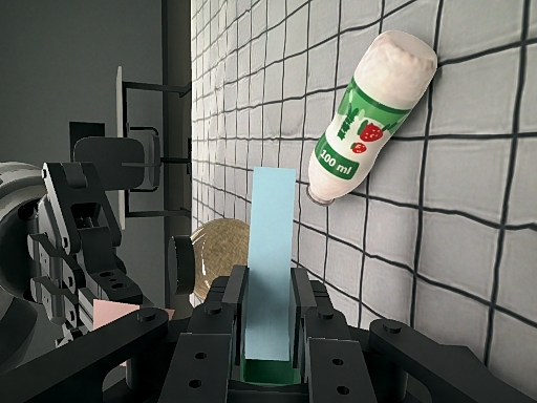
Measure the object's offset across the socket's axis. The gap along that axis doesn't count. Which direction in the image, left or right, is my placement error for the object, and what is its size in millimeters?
Left, 3.0 mm
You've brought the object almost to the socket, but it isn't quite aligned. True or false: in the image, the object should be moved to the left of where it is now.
False
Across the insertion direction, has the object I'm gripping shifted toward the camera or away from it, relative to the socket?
It has shifted toward the camera.
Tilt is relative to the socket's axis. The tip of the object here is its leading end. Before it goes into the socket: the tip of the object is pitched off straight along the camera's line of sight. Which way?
Toward the lens
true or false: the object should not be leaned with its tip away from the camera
false
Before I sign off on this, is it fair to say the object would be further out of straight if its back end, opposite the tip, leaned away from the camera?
Yes
